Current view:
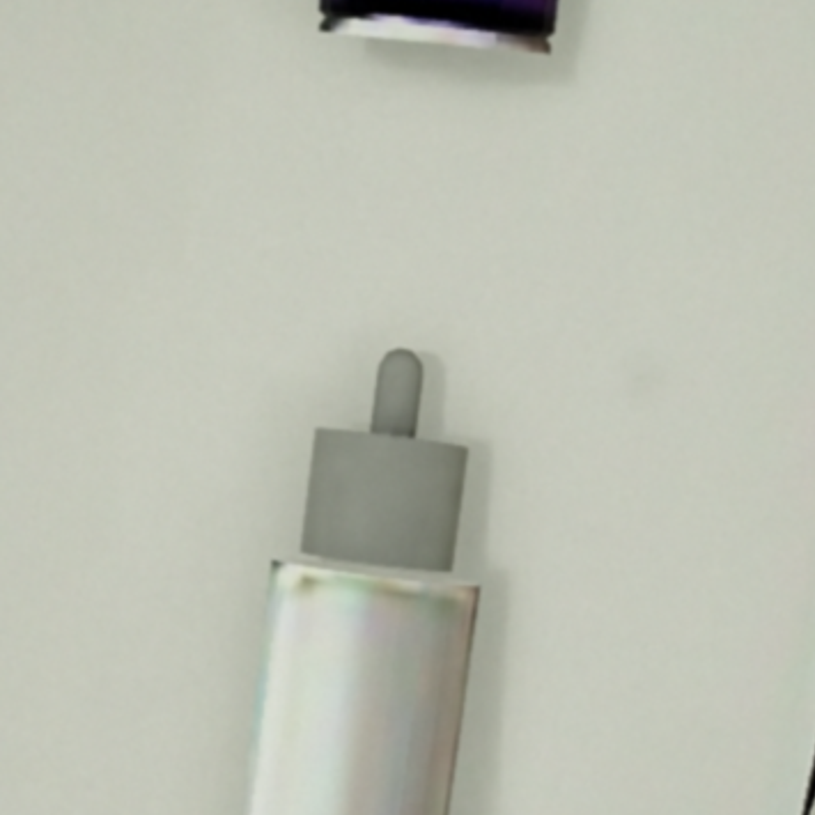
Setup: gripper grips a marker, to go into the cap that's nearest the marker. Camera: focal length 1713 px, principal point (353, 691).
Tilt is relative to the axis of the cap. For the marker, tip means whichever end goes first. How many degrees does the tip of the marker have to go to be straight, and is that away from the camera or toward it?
15°, toward the camera
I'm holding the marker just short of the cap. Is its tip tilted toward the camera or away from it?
Away from the camera.
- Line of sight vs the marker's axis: 85°
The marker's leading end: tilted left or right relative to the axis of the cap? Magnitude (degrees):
Right, 1°
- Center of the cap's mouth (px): (433, 42)
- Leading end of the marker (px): (403, 348)
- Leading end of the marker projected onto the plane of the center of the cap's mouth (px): (435, 42)
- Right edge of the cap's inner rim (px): (532, 52)
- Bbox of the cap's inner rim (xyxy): [337, 32, 531, 52]
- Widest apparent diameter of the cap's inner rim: 195 px
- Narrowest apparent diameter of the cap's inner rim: 2 px
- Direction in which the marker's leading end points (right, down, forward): [0.13, -0.99, -0.11]
